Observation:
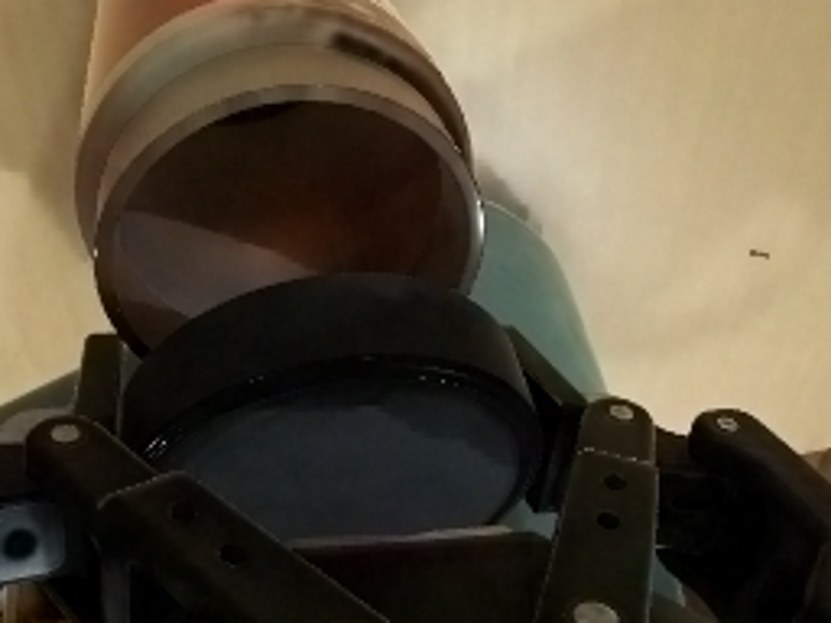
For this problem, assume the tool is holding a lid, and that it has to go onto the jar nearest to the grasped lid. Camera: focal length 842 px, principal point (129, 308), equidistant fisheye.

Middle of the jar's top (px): (294, 267)
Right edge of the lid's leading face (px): (517, 380)
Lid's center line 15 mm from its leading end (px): (333, 492)
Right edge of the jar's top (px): (487, 224)
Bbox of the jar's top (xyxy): [91, 83, 486, 406]
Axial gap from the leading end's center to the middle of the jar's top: 8.3 mm
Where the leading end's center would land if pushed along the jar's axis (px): (315, 390)

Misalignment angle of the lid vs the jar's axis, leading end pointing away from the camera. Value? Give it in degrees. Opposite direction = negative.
-5

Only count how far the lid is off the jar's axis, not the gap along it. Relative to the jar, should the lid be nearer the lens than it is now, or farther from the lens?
Nearer

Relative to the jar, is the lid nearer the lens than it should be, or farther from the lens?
Farther
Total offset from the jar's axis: 29.8 mm
